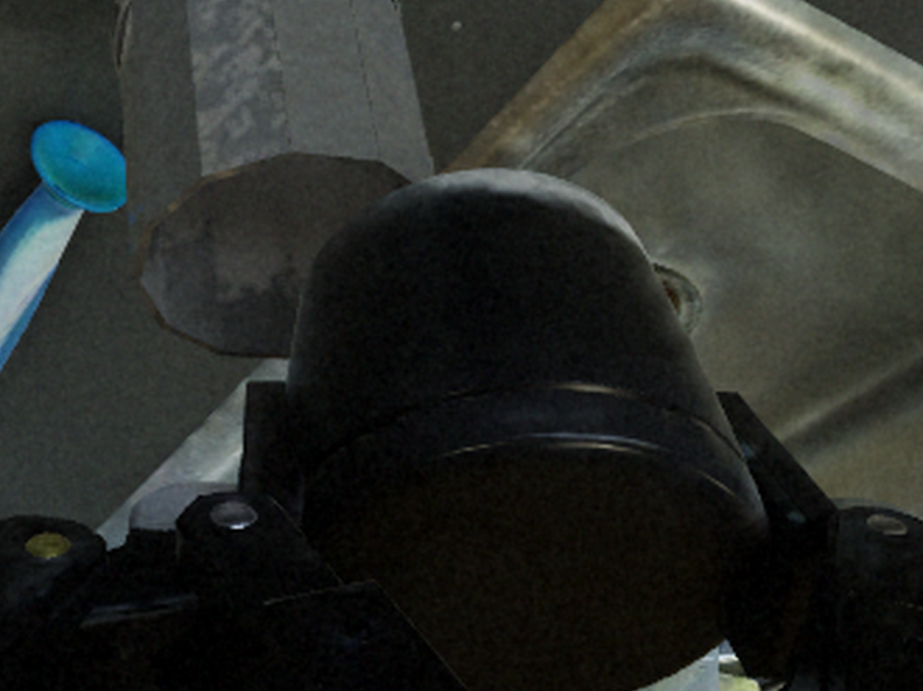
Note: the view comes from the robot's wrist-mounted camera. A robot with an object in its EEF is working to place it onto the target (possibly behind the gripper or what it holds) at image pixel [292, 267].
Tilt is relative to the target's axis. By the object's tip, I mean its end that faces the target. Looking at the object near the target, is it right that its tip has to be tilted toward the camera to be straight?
Yes
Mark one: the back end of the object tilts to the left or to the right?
left
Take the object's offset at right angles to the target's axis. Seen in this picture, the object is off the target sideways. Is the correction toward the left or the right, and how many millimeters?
Toward the left, 25.0 mm
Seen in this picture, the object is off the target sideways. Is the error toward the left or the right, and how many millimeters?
Toward the right, 25.0 mm
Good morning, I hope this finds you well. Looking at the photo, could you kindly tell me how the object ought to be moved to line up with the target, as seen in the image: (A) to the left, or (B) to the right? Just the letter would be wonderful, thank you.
A
